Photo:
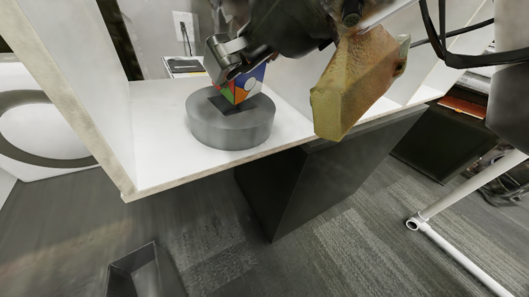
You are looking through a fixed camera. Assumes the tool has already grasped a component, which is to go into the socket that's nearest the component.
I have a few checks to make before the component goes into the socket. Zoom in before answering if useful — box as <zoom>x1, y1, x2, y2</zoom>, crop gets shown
<zoom>180, 60, 290, 170</zoom>
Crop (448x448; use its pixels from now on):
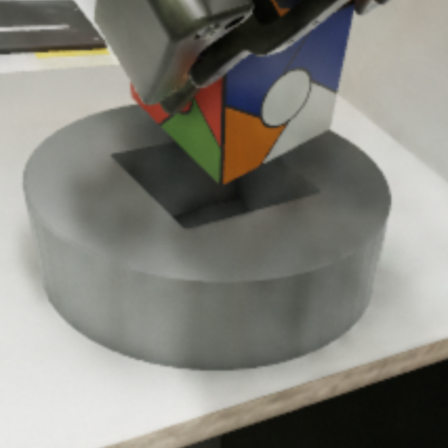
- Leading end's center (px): (232, 113)
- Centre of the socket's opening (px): (215, 173)
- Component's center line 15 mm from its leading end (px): (234, 83)
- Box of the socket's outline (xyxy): [109, 128, 322, 229]
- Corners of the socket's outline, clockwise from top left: (109, 154), (240, 128), (322, 192), (185, 229)
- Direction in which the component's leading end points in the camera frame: [-0.17, 0.49, 0.86]
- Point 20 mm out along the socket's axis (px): (216, 123)
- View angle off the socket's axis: 62°
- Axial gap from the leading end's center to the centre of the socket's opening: 11.8 mm
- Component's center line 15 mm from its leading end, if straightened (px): (233, 76)
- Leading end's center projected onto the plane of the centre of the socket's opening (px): (232, 141)
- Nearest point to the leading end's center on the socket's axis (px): (216, 144)
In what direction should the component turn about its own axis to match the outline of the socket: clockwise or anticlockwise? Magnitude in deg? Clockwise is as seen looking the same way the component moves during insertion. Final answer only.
8° clockwise
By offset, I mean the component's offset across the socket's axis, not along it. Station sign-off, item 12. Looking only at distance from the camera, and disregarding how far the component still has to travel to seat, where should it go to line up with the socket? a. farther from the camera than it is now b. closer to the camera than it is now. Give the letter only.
b
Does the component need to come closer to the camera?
Yes.
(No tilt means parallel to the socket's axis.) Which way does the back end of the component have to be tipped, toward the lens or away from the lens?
Away from the lens
